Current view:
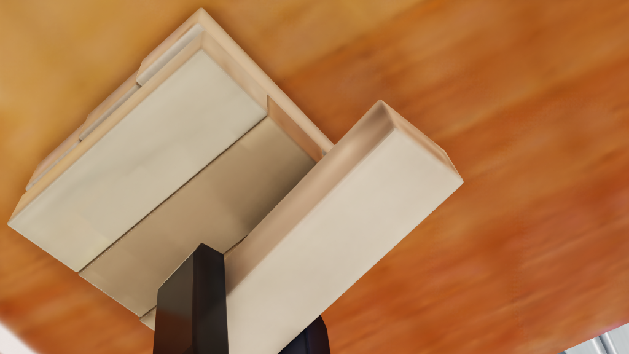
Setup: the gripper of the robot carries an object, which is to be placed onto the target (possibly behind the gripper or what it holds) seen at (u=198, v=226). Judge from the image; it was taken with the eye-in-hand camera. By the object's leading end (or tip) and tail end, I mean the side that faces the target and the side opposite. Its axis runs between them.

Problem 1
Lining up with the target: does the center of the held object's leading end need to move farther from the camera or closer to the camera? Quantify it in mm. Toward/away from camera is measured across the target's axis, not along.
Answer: Farther, 8.9 mm
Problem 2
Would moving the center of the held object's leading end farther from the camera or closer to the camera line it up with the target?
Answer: Farther
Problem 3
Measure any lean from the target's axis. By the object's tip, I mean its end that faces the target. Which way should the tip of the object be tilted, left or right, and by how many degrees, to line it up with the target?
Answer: Right, 3 degrees
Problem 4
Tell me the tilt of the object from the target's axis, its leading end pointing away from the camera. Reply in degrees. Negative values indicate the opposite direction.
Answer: -2
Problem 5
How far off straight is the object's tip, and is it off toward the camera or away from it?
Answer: 2°, toward the camera
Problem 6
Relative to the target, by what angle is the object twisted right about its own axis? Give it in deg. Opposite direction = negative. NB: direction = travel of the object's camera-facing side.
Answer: -8
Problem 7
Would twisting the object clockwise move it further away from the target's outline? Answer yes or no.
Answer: No
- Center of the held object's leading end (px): (311, 226)
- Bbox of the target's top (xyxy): [75, 114, 329, 319]
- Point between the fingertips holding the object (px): (248, 302)
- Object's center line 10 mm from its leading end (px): (317, 250)
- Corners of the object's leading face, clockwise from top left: (379, 97), (445, 150), (256, 330), (187, 295)
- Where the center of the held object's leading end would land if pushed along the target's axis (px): (307, 197)
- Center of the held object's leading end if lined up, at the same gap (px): (195, 256)
